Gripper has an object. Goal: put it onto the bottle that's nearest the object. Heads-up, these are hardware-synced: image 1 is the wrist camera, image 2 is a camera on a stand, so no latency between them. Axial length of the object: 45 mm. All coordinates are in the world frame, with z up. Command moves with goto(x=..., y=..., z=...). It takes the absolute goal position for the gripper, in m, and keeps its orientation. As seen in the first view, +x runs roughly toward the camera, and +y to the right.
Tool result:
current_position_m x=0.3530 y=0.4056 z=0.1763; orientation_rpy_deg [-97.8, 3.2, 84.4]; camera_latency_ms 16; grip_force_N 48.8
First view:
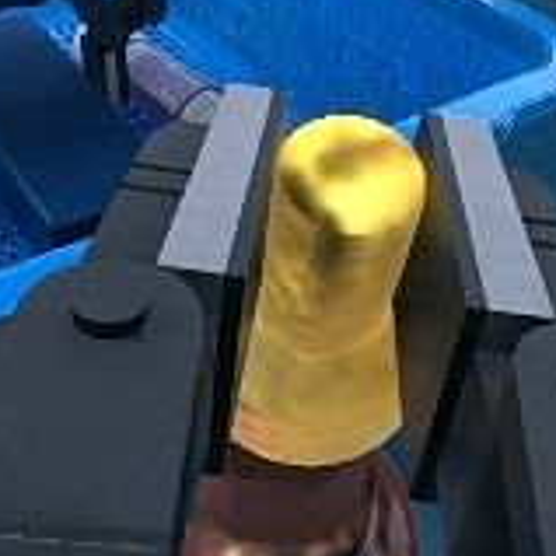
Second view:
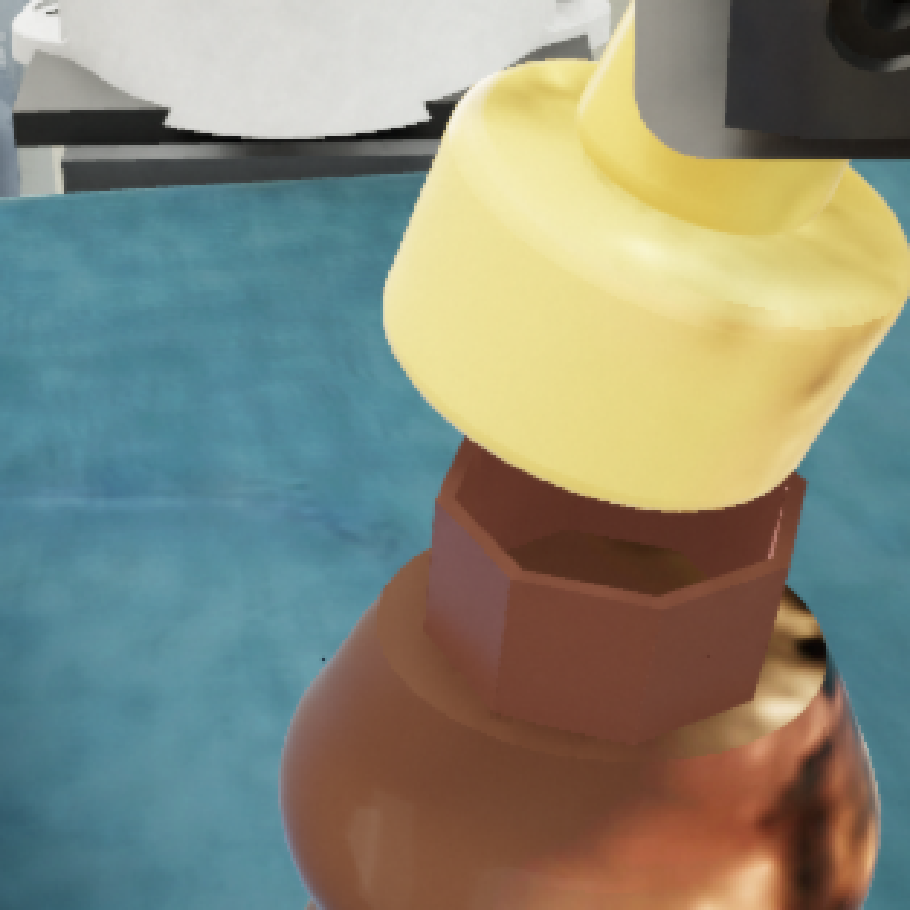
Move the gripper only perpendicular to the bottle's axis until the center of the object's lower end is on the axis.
goto(x=0.3575, y=0.4021, z=0.1763)

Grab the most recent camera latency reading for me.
16 ms

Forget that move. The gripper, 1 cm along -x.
goto(x=0.3430, y=0.4056, z=0.1763)
